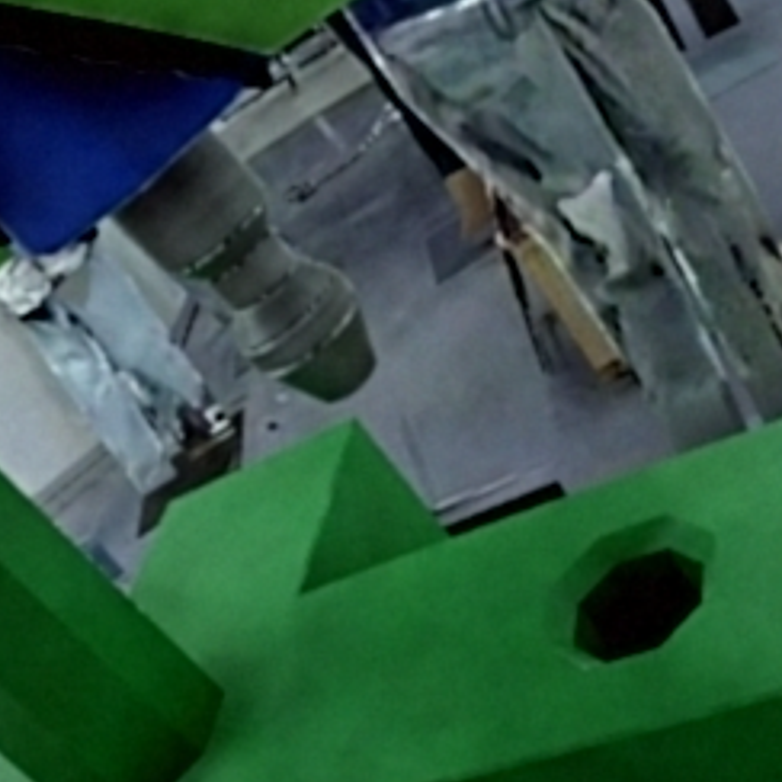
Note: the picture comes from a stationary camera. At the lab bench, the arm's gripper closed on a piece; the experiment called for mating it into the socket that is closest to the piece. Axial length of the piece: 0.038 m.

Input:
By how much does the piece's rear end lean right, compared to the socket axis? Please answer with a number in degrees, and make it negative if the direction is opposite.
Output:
-2
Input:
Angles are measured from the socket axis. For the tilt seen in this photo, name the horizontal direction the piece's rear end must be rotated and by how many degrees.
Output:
Right, 2°
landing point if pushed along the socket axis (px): (539, 624)
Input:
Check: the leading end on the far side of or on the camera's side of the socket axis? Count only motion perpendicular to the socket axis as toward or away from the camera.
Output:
far side
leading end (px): (352, 383)
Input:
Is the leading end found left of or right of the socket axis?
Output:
left
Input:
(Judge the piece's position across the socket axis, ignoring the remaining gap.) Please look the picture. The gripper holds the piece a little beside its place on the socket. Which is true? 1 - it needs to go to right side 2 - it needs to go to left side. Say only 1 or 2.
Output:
1
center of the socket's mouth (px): (627, 588)
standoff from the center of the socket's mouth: 0.021 m
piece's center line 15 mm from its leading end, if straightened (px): (183, 179)
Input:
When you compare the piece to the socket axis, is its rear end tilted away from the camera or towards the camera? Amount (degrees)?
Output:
2 degrees away
